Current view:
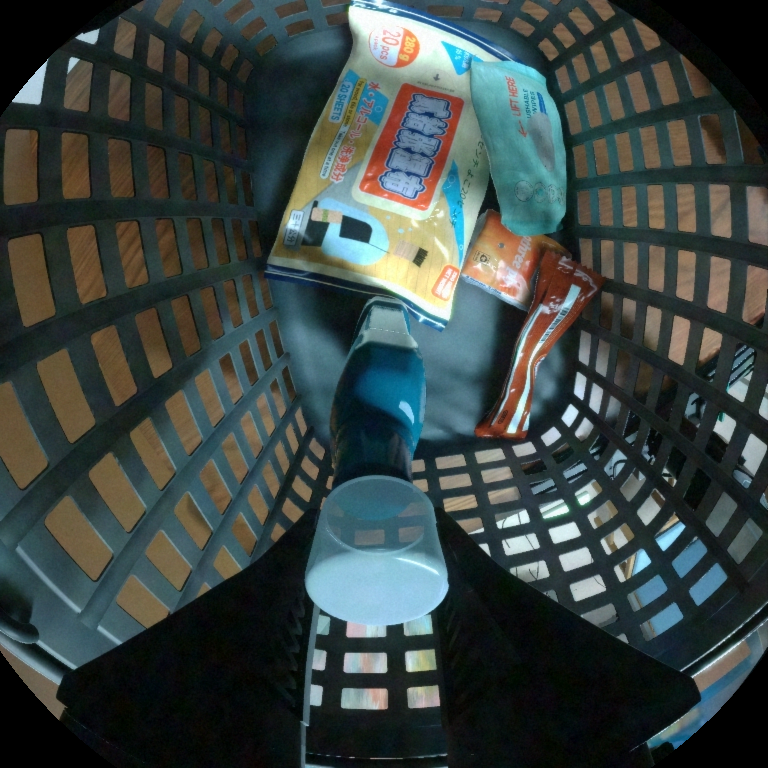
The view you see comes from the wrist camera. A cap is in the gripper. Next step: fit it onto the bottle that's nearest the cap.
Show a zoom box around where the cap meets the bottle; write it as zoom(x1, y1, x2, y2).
zoom(280, 430, 520, 670)
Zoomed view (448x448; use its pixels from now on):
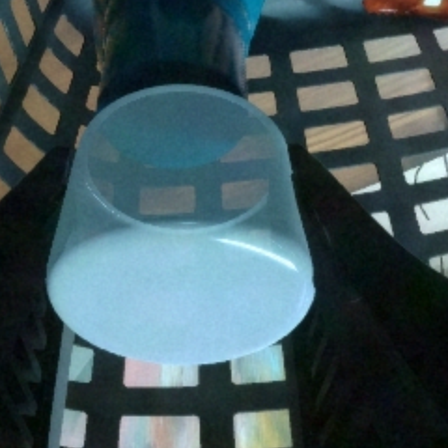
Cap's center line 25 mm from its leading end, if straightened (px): [179, 307]
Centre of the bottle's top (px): [172, 123]
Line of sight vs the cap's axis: 42.5°
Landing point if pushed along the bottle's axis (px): [183, 125]
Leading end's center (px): [182, 167]

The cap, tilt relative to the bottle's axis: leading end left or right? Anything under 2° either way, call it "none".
none

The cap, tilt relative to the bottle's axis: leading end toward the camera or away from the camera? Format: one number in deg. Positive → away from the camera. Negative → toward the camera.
6.6

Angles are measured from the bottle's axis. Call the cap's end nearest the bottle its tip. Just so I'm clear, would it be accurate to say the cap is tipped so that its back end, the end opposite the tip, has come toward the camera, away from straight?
Yes
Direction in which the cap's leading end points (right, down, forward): [0.00, -0.32, 0.95]

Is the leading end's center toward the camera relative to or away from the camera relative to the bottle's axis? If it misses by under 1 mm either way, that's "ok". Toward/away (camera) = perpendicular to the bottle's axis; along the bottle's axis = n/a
ok
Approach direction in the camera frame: [0.00, -0.42, 0.91]

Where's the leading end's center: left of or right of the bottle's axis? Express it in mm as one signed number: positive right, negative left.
1.9

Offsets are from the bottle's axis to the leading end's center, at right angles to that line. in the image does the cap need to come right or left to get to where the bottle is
left
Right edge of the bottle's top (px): [249, 125]
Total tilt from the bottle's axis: 6.6°
